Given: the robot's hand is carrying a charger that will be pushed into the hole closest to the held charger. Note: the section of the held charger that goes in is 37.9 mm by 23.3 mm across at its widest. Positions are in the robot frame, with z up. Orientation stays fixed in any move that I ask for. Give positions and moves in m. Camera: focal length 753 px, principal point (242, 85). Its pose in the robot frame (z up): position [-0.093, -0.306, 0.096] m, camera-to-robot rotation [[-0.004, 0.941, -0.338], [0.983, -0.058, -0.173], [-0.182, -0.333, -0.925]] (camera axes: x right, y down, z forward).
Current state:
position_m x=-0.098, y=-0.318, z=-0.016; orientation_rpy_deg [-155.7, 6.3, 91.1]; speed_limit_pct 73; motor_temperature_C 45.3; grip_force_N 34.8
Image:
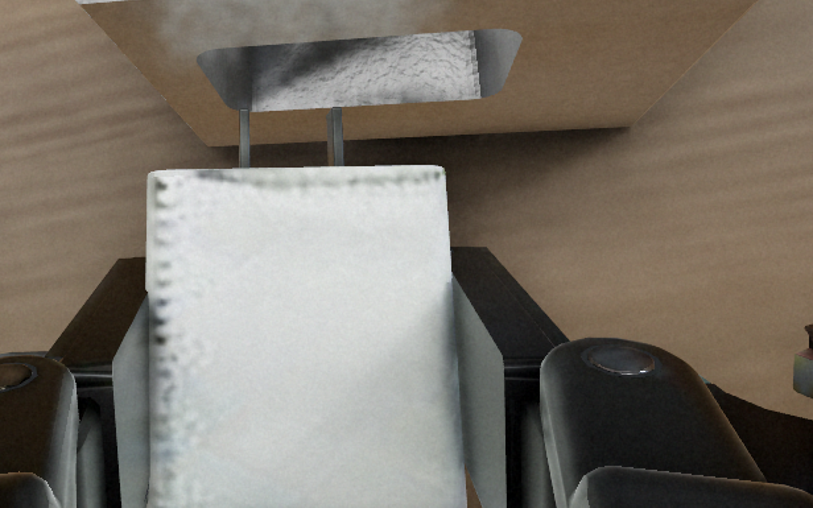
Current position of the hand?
x=-0.098, y=-0.318, z=-0.016

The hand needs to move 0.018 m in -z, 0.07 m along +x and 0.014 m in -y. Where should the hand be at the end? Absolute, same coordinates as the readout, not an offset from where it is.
x=-0.028, y=-0.332, z=-0.034

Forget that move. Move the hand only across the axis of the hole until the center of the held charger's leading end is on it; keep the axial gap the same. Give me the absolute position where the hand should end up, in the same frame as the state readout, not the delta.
x=-0.098, y=-0.308, z=-0.017
